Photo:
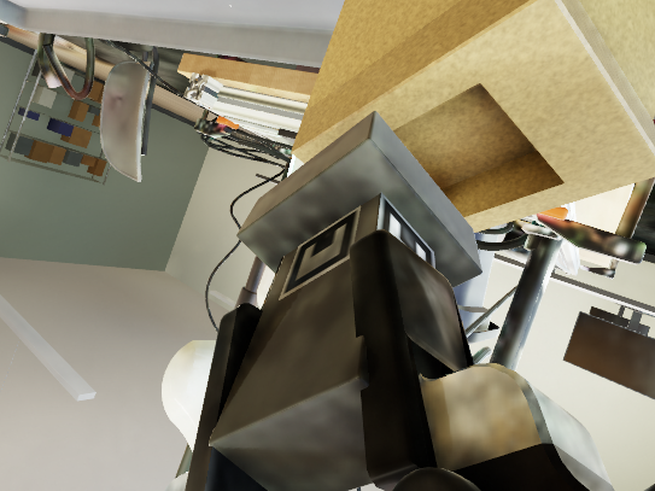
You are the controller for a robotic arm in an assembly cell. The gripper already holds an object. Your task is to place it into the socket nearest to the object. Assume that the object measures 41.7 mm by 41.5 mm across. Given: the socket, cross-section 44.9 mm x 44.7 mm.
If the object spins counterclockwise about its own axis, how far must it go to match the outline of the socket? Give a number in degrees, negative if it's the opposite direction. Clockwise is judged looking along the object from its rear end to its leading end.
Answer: 1

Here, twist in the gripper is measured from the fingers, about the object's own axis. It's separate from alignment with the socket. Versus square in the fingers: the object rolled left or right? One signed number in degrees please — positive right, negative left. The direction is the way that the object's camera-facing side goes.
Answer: -1

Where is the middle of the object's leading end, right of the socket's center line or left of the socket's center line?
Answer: Left

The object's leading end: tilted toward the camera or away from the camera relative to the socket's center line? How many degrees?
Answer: Away, 23°

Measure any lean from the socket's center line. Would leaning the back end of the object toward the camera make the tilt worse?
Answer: Yes

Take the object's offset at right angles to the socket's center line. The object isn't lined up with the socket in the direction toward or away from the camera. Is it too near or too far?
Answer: Too near

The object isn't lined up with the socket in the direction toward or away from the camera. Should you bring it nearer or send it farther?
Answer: Farther

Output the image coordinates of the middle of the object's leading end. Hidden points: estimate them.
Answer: (362, 213)

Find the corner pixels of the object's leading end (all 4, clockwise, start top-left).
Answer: (257, 198), (375, 108), (473, 229), (352, 296)

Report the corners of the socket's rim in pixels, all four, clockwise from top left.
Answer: (349, 154), (479, 82), (565, 183), (435, 227)

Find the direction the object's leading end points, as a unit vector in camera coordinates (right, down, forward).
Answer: [0.17, -0.49, 0.86]

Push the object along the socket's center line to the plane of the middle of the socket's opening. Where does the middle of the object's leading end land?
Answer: (374, 149)

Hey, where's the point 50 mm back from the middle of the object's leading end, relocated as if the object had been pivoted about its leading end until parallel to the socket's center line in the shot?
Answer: (325, 407)

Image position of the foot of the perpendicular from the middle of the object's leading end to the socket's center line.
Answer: (450, 234)
